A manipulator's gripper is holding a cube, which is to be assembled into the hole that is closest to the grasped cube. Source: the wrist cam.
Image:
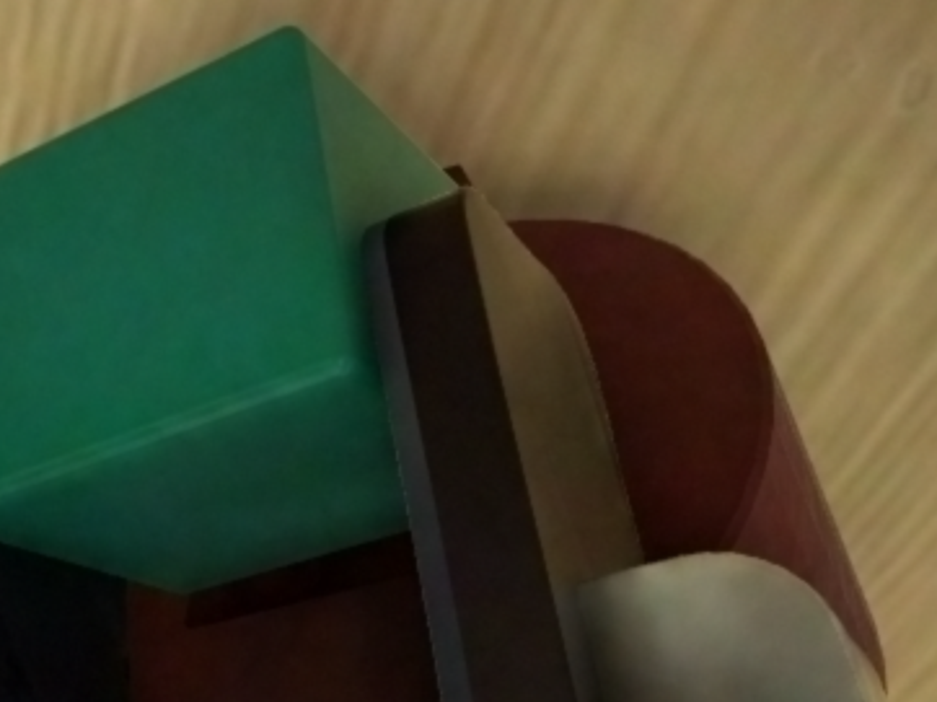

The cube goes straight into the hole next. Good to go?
No. Swing the cube's back end 14 degrees right and 25 degrees away from the camera, pivoting on its leading end. Move the cube 1 mm away from the camera. Then push it straight in.
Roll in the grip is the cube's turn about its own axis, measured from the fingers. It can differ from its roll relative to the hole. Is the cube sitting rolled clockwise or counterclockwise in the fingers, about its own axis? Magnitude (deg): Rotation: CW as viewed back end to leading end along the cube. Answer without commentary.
Clockwise, 1 degree
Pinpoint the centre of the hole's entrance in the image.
(377, 468)
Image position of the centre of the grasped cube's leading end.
(331, 408)
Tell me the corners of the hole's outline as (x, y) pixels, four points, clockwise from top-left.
(226, 420), (565, 312), (578, 533), (182, 631)
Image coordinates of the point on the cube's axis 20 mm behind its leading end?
(199, 332)
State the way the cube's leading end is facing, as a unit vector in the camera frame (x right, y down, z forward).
[0.52, 0.28, 0.80]
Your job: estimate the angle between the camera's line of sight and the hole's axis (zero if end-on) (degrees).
51 degrees
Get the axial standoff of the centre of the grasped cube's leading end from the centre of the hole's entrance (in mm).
9 mm
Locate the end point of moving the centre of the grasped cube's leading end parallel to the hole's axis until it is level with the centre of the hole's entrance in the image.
(375, 475)
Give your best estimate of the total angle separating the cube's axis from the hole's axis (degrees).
28 degrees
